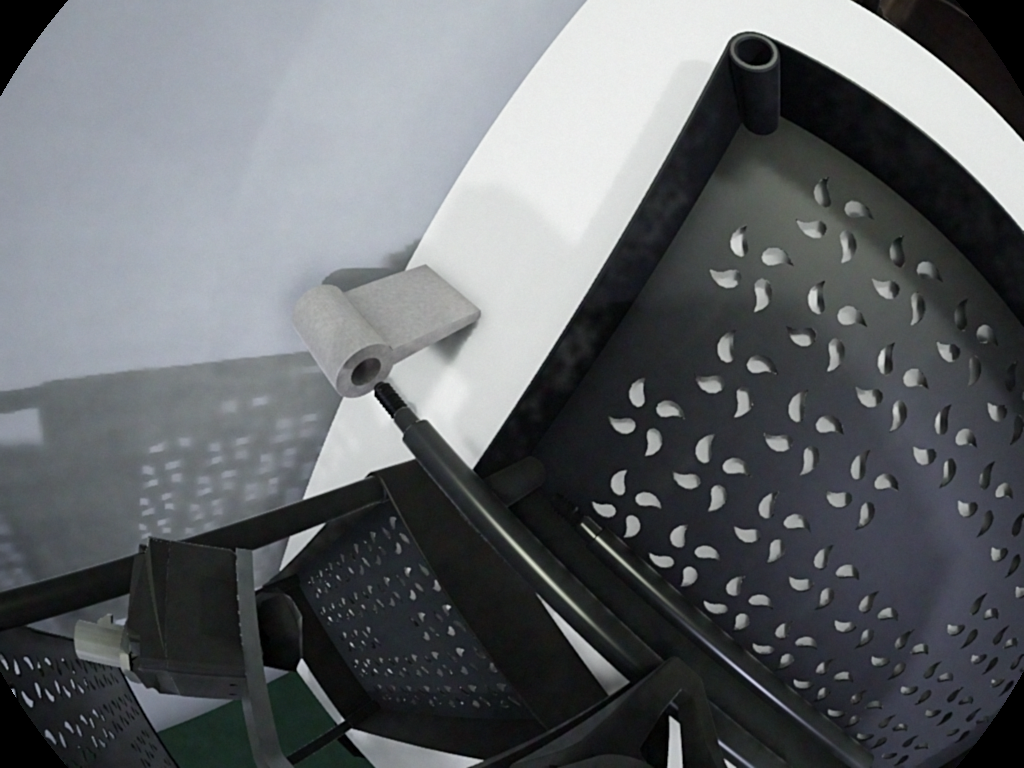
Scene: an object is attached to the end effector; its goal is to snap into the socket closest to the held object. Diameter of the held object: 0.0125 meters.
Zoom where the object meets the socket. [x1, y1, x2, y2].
[330, 330, 460, 460]
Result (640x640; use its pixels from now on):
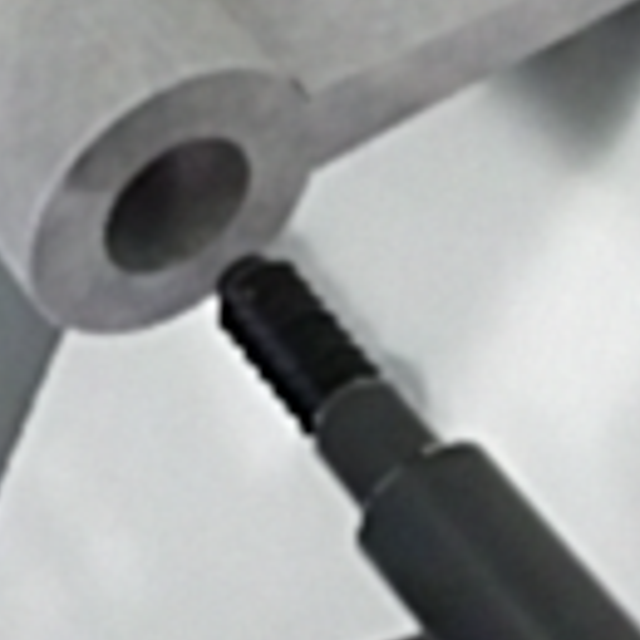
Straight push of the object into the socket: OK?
Yes. It's lined up and straight, so slide it straight in.
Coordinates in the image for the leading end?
(241, 277)
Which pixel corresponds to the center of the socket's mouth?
(177, 206)
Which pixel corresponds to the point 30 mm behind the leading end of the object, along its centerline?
(458, 542)
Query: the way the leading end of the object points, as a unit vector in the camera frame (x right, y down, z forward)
[-0.67, -0.65, 0.36]
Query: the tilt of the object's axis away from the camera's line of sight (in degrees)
56°
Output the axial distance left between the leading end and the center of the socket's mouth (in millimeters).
9.3 mm
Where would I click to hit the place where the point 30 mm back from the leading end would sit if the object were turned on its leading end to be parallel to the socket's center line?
(461, 538)
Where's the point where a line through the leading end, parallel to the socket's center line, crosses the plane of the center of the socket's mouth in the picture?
(183, 205)
